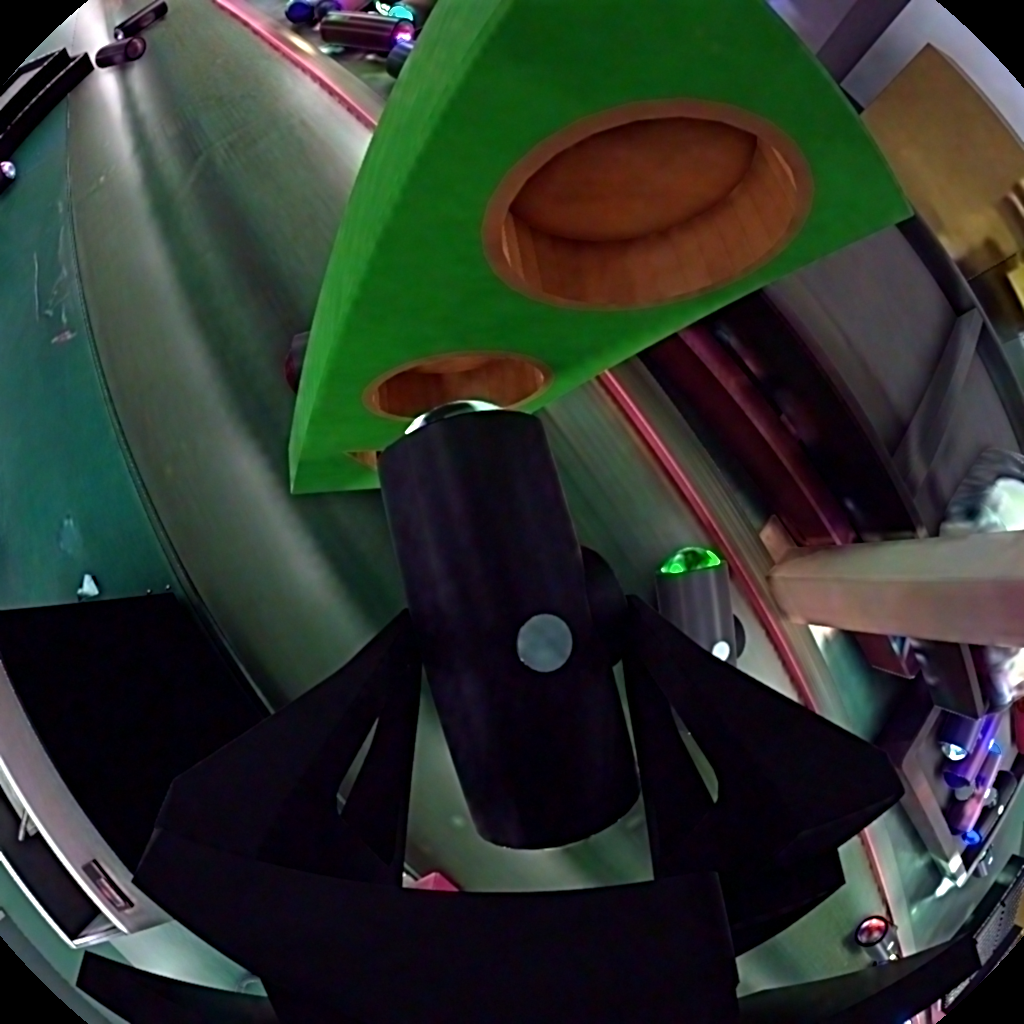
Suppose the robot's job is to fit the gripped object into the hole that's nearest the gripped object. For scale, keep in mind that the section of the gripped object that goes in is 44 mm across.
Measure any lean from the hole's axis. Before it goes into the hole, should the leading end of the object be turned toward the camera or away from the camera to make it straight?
toward
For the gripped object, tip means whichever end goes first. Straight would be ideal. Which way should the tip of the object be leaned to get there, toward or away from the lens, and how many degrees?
Toward the lens, 6°
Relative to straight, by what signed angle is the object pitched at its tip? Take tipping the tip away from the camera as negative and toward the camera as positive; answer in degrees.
-6°
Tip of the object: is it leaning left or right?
Left.
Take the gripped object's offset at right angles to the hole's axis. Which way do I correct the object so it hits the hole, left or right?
right
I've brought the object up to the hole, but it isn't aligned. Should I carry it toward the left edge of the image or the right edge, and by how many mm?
The right edge, 2.6 mm
